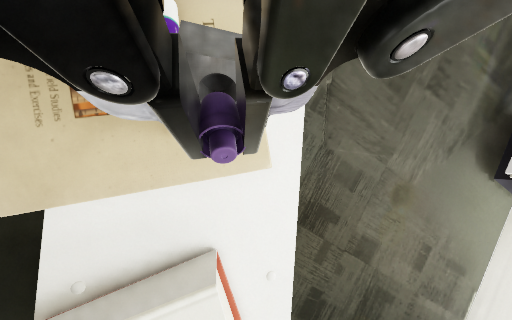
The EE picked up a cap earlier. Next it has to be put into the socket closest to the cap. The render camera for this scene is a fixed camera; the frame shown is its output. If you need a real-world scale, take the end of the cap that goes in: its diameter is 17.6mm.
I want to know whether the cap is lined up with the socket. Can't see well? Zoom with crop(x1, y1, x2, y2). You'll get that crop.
crop(130, 40, 270, 180)
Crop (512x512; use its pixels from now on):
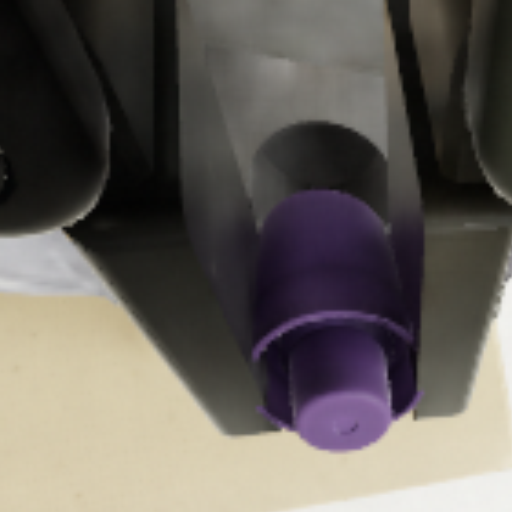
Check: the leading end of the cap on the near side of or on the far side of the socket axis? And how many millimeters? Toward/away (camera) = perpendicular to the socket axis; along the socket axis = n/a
0.2 mm to the far side
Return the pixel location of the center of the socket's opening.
(324, 194)
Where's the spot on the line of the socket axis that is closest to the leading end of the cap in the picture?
(329, 247)
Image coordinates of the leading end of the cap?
(326, 249)
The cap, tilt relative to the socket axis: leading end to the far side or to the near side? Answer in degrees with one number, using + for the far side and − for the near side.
4.7
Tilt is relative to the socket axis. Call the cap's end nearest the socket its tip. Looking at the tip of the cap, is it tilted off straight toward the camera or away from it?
Away
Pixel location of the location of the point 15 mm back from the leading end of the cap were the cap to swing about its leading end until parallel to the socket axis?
(333, 336)
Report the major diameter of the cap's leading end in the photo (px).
131
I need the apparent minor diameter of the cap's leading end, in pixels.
112
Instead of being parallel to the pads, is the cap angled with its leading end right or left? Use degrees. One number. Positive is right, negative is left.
-1.1
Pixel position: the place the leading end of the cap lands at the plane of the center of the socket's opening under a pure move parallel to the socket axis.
(321, 196)
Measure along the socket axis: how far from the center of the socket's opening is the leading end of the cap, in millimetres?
10.9 mm
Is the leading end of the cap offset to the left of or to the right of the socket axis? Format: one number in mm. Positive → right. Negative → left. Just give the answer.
-0.4
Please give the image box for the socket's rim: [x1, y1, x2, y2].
[247, 121, 396, 254]
